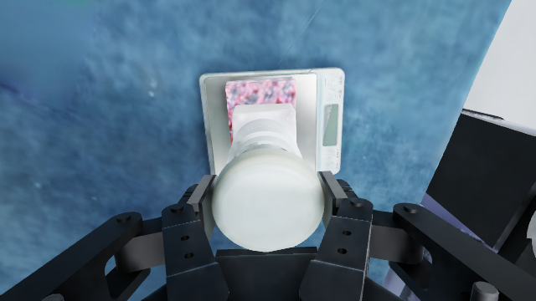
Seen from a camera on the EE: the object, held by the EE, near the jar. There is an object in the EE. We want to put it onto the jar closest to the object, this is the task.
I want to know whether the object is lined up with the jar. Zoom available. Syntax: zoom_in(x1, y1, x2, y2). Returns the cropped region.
zoom_in(190, 70, 360, 240)
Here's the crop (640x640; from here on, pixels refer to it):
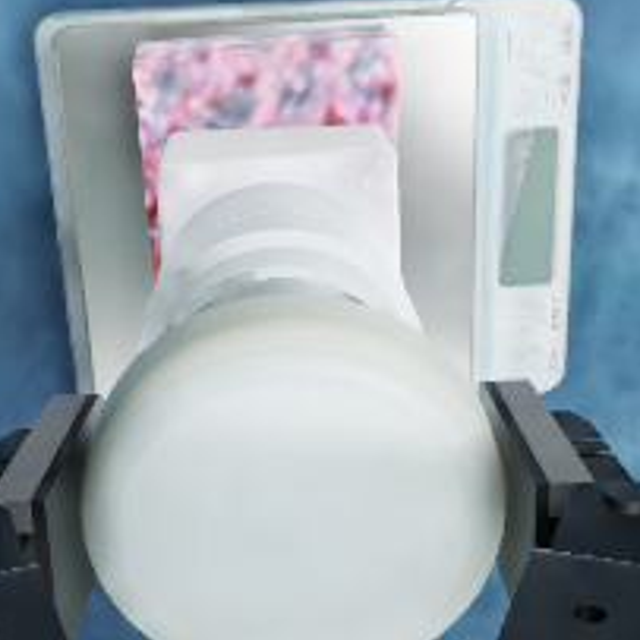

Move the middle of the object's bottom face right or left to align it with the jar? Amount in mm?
left, 0.3 mm
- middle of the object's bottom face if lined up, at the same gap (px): [290, 476]
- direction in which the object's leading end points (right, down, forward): [-0.01, -0.42, 0.91]

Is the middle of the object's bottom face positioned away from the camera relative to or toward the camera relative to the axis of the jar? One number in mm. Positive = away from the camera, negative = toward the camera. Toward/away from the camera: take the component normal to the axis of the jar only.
-0.3
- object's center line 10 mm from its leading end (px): [293, 518]

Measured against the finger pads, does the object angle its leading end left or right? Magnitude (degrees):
0°
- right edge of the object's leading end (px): [493, 461]
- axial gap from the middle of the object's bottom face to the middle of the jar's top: 26.2 mm
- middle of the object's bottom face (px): [292, 474]
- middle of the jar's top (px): [284, 396]
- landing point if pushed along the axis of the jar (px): [285, 394]
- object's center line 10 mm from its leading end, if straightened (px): [296, 512]

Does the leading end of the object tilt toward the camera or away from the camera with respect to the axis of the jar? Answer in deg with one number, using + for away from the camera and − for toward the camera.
-5

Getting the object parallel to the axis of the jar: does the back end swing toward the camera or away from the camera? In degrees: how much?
toward, 5°

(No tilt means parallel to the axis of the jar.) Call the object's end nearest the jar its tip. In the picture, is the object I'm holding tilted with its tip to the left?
No
